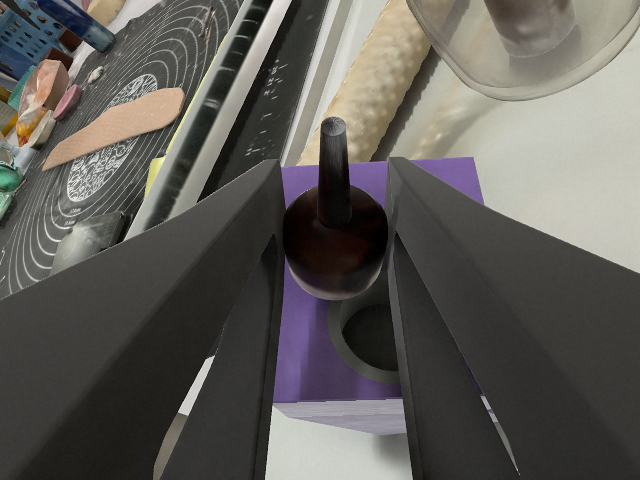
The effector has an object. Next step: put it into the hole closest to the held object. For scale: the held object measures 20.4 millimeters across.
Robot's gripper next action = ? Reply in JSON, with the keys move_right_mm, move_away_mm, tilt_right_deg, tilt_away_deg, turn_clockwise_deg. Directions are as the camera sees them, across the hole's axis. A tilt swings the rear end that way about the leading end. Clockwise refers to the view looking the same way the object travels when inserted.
{"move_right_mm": 13.4, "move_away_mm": -10.1, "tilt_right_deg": -1, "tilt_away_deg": 1, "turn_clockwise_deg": 0}
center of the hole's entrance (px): (391, 318)
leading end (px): (334, 257)
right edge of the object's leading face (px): (382, 263)
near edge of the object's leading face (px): (328, 302)
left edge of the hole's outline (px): (339, 312)
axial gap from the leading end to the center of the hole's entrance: 6 mm
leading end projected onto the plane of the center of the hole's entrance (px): (335, 269)
